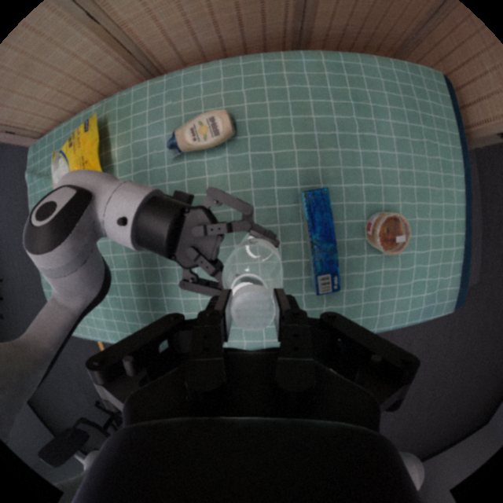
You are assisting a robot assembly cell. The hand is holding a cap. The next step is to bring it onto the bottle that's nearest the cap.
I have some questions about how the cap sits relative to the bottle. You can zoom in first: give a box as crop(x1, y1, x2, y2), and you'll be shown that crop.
crop(210, 240, 310, 340)
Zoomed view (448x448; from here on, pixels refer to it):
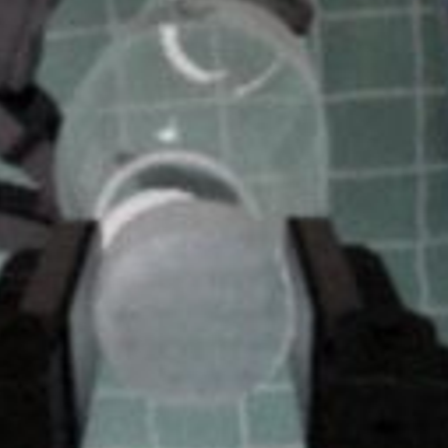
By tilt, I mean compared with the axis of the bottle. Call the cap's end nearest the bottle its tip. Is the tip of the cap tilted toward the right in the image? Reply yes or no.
no
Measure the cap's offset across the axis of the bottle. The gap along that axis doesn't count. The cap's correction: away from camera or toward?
Away from the camera.
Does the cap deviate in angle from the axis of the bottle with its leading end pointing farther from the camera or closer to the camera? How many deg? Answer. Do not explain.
Farther, 2°
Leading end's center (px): (193, 286)
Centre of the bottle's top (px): (169, 260)
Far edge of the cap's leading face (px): (174, 368)
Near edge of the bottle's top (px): (184, 189)
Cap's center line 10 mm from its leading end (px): (193, 313)
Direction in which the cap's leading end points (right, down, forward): [0.00, -0.19, 0.98]
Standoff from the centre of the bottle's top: 1.1 cm
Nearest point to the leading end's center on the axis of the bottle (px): (162, 287)
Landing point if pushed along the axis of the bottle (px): (198, 259)
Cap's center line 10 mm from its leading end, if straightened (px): (187, 314)
